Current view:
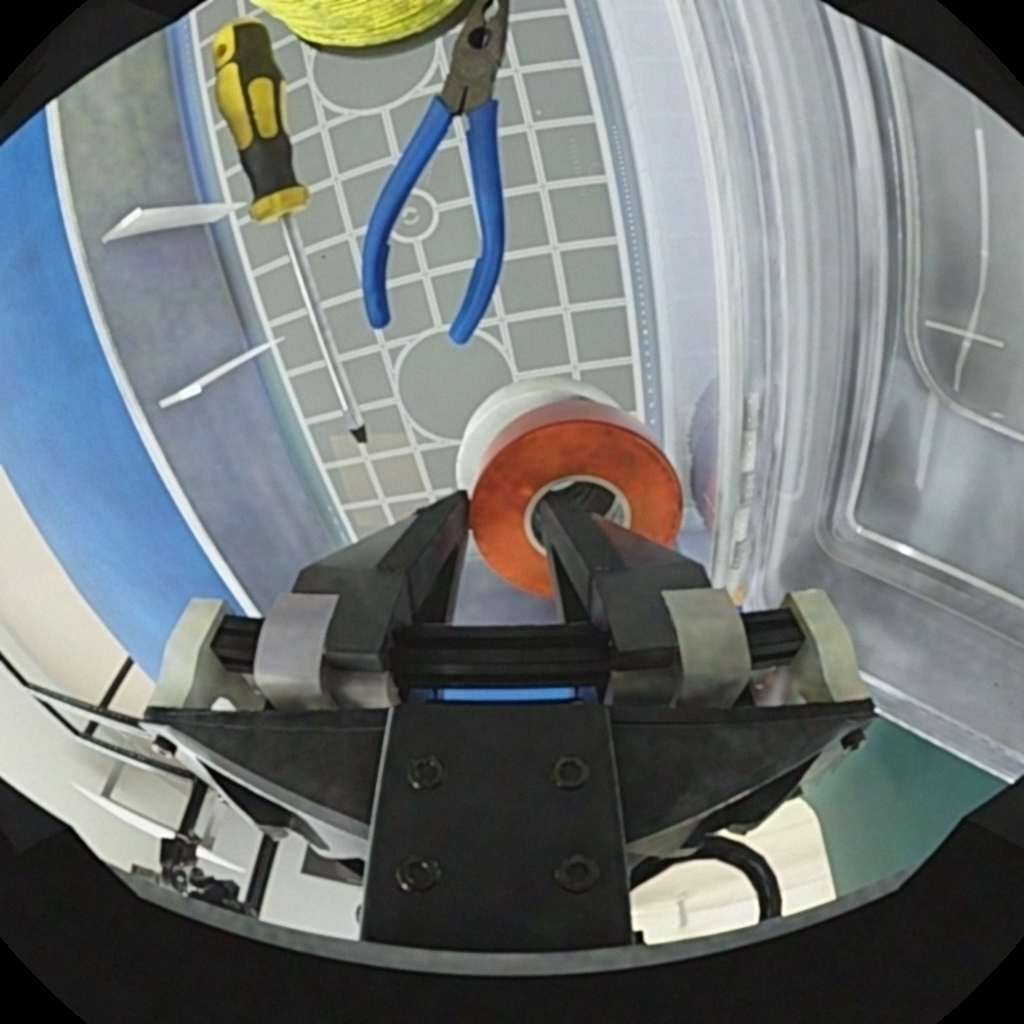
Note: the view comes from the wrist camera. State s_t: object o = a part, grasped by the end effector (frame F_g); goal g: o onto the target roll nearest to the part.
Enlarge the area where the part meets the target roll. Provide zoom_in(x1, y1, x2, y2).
zoom_in(360, 280, 740, 660)
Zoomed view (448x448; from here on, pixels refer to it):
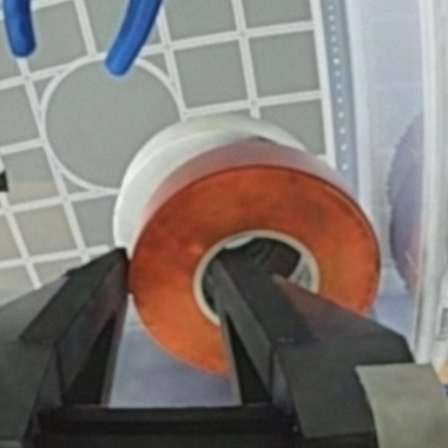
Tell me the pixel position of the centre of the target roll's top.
(224,235)
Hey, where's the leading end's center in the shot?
(252,251)
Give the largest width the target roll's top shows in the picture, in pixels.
222
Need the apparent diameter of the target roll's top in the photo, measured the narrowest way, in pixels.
187
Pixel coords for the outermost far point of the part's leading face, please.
(257,340)
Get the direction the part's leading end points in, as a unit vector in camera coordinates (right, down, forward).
[0.04, -0.56, 0.83]
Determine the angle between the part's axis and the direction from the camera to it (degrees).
32
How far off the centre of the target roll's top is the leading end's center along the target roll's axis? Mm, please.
11.3 mm
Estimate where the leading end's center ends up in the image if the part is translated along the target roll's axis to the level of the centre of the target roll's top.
(250,233)
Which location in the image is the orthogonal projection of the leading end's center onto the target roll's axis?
(225,253)
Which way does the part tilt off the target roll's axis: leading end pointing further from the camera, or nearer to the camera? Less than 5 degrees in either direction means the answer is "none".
none
